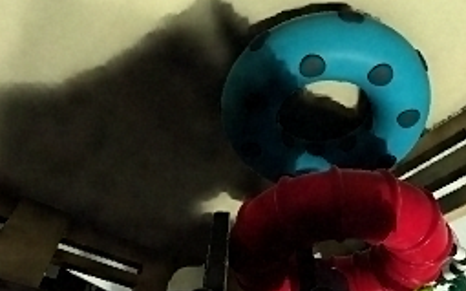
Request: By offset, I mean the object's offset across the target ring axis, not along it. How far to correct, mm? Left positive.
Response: -3.9 mm

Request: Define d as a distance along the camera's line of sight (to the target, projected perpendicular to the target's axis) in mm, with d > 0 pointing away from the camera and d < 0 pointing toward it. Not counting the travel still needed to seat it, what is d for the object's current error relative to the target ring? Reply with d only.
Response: 34.2
